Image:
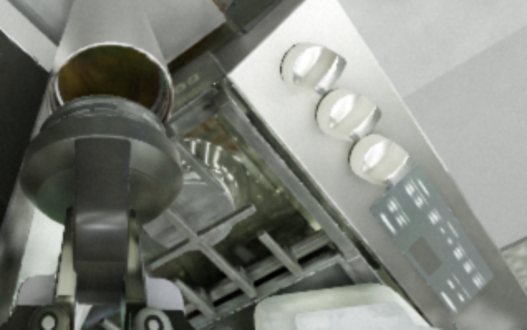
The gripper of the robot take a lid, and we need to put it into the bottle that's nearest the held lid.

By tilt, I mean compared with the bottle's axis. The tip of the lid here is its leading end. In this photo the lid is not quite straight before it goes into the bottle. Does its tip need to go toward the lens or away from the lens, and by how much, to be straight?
Away from the lens, 16°
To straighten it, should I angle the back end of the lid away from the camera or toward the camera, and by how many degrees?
Toward the camera, 16 degrees
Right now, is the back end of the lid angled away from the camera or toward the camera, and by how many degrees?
Away from the camera, 16 degrees
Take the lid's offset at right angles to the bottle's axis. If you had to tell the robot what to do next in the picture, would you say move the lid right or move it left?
I'd say move it right.
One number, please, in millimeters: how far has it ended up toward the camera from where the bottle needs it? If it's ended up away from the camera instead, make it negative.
-7.7 mm
